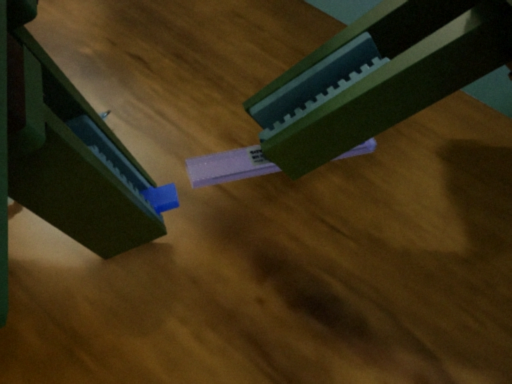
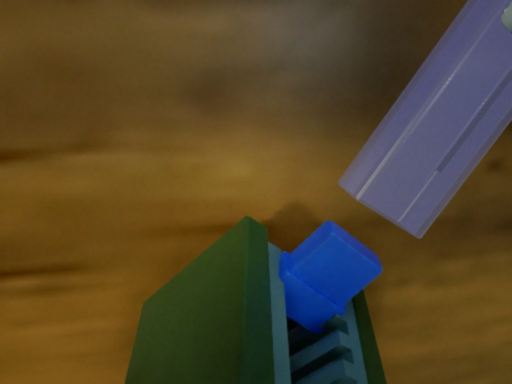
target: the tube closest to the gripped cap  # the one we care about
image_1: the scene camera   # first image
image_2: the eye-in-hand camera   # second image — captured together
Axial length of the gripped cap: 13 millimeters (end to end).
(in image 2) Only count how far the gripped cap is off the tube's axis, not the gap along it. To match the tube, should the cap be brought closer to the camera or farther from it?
Closer
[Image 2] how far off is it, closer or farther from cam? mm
farther, 6.3 mm
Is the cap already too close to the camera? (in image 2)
No
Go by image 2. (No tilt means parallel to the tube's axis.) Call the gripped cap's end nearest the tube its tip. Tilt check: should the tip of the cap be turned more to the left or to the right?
left
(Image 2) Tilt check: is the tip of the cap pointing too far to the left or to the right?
right
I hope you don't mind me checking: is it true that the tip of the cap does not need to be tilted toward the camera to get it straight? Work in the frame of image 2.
Yes
